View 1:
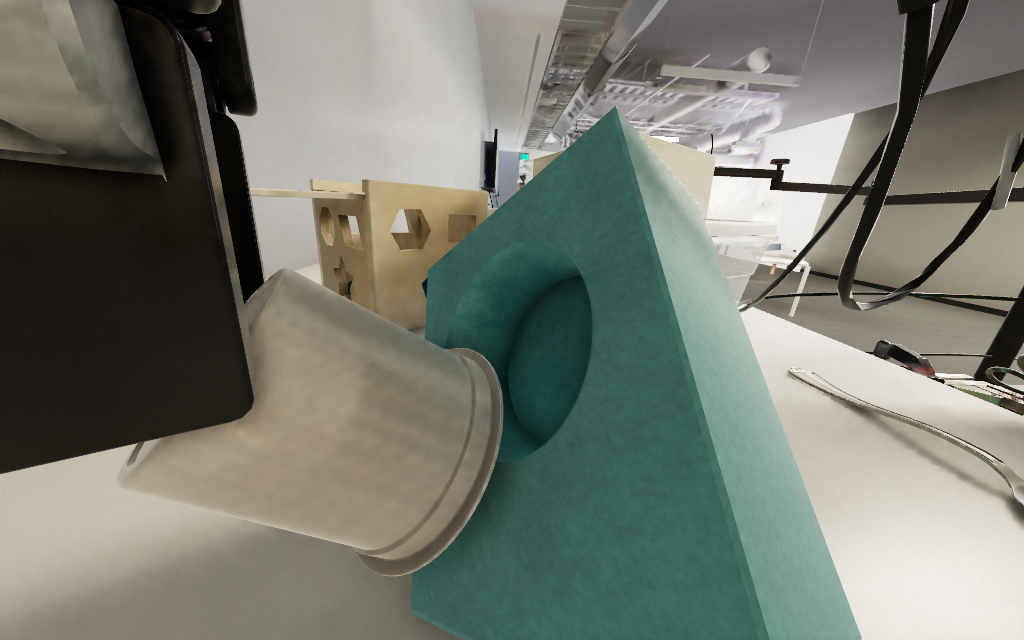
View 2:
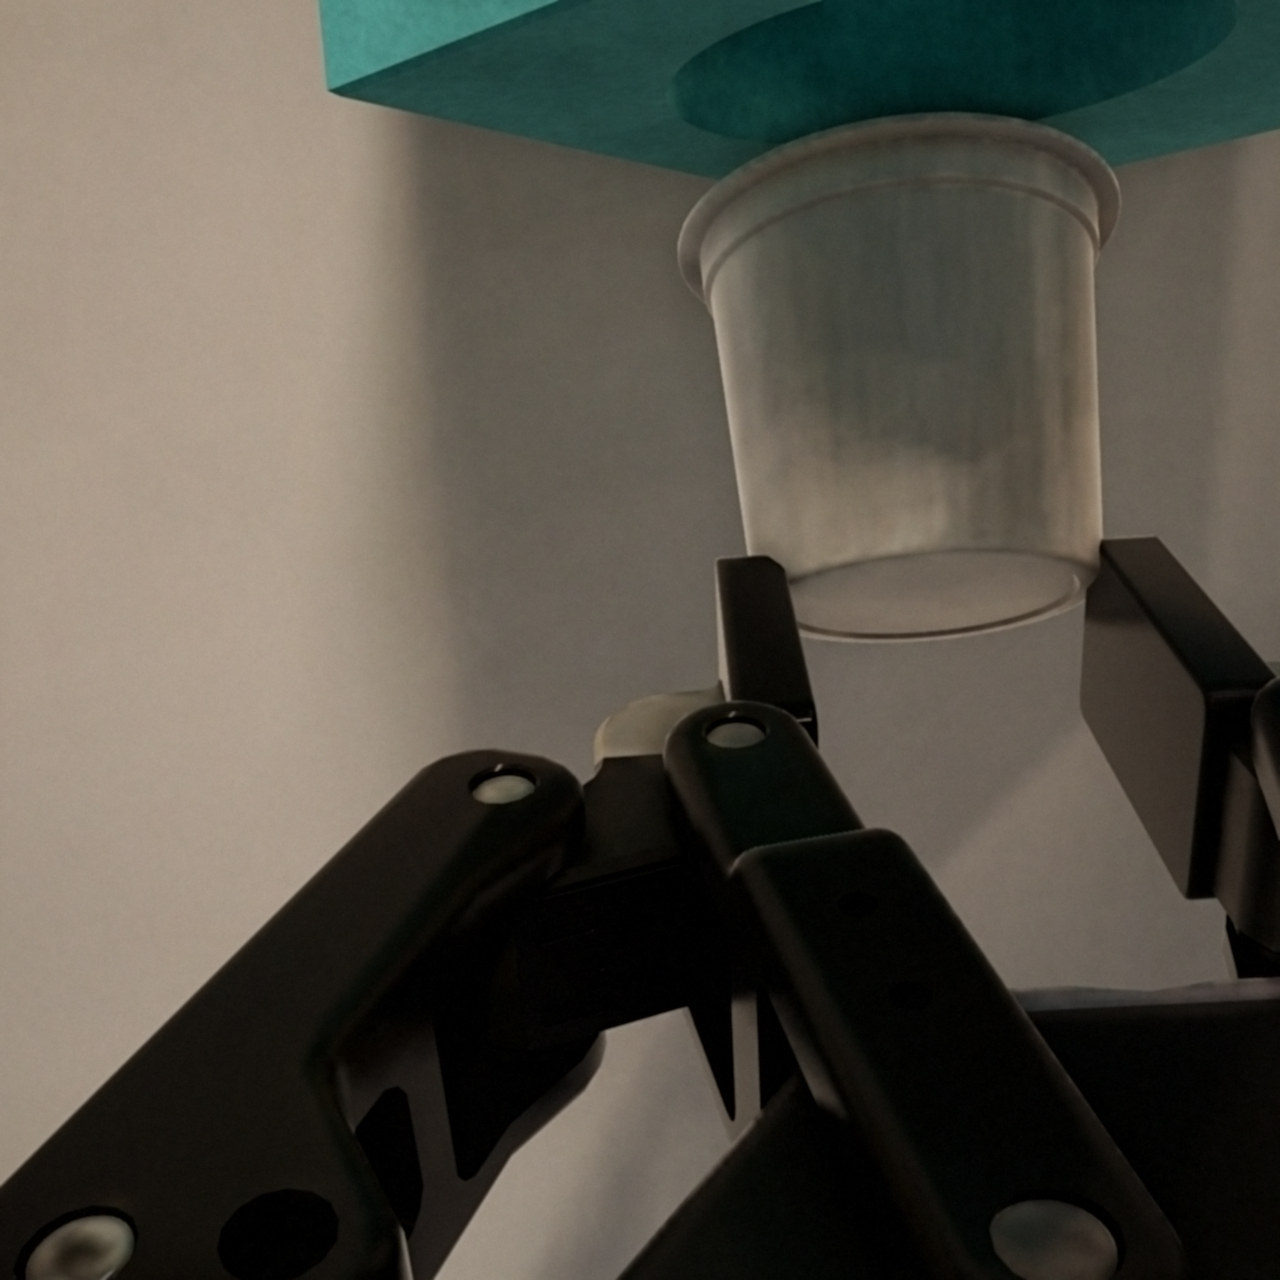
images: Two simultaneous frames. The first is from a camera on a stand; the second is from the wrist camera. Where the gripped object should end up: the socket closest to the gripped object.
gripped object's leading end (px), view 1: (421, 443)
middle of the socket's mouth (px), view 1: (500, 344)
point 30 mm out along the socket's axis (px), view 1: (381, 314)
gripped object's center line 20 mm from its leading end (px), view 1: (345, 413)
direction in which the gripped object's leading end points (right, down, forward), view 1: [0.61, 0.52, 0.60]
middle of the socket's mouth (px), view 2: (942, 69)
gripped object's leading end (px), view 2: (894, 238)
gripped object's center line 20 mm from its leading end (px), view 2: (908, 397)
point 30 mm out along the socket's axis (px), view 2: (963, 379)
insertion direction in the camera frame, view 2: [-0.08, -0.99, -0.06]
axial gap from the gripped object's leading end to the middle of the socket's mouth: 10.6 mm
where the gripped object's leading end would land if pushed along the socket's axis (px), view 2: (887, 145)
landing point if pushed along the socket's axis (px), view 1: (458, 443)

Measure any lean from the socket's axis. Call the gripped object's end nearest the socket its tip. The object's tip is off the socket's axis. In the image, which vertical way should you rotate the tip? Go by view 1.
Up

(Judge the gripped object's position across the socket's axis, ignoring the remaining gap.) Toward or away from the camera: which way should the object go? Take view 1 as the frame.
Toward the camera

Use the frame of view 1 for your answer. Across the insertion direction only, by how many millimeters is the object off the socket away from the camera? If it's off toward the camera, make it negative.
+12.2 mm

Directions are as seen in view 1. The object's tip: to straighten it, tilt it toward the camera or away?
Toward, by 5°.

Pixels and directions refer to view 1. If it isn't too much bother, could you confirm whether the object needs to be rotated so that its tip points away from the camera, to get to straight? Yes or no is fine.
No

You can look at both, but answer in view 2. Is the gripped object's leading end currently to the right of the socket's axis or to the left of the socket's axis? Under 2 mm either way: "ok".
left

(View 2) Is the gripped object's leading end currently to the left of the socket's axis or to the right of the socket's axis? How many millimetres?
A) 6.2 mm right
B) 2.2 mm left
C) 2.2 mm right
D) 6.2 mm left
D
